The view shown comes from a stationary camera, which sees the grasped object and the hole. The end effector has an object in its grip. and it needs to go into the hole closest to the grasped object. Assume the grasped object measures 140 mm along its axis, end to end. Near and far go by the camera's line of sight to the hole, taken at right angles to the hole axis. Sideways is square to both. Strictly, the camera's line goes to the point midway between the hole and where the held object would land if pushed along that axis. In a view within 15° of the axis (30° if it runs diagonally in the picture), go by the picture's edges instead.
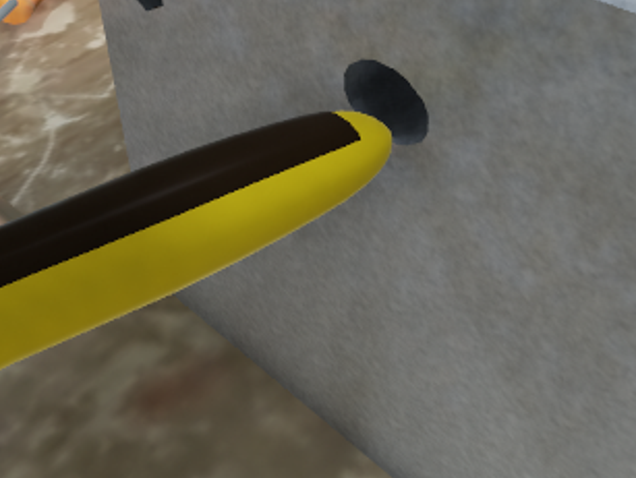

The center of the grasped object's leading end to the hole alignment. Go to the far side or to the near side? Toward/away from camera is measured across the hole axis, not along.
Far side
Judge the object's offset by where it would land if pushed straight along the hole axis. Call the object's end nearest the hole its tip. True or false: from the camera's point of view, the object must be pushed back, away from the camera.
True
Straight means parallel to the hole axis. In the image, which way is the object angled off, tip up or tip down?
Tip down
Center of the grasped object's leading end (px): [379, 131]
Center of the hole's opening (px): [384, 102]
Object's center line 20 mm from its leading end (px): [222, 199]
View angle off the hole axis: 52°
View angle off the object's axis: 50°
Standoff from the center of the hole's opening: 4 mm
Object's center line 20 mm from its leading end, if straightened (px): [238, 240]
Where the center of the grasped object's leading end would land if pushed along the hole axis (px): [405, 111]
